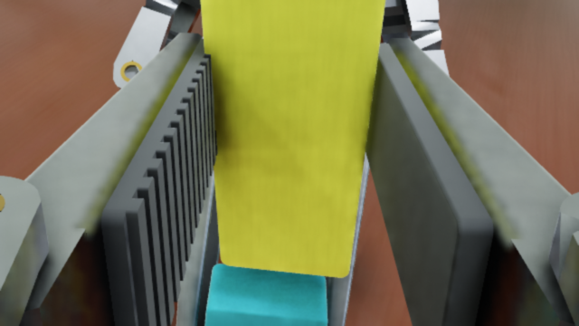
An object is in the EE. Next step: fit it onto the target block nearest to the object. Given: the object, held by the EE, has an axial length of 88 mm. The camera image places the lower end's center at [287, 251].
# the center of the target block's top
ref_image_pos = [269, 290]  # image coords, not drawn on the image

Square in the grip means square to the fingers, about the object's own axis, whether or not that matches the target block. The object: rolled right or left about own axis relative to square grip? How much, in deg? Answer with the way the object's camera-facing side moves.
6° left
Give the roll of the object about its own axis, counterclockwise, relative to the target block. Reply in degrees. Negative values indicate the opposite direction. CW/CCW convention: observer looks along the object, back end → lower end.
-6
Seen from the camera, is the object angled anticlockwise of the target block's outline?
No
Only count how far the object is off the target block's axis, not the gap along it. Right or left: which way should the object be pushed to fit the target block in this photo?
It should be pushed to the left.
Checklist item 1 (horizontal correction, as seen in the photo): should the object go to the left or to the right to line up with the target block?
Left
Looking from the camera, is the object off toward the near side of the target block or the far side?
Far side
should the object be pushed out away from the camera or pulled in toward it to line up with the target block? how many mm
pulled in toward the camera, 3 mm
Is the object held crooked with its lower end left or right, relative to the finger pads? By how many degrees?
0°
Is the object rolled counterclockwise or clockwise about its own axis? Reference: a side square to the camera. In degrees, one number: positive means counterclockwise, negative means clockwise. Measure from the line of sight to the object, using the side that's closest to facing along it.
-6
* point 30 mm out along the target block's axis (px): [286, 198]
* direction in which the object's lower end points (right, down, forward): [-0.02, 0.77, 0.63]
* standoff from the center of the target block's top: 12 mm
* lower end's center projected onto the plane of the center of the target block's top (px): [280, 283]
